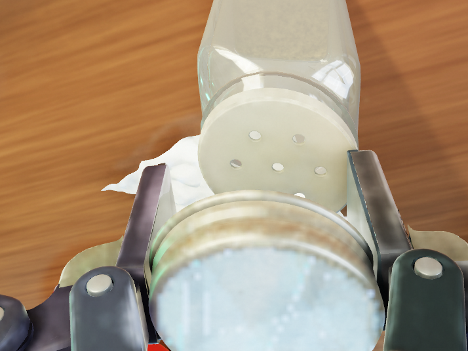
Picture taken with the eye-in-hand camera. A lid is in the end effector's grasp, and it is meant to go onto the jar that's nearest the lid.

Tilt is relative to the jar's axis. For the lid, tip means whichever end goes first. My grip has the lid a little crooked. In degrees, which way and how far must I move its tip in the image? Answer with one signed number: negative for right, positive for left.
-5°
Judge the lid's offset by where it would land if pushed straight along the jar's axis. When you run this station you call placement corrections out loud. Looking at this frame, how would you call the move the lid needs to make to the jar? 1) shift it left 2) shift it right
2
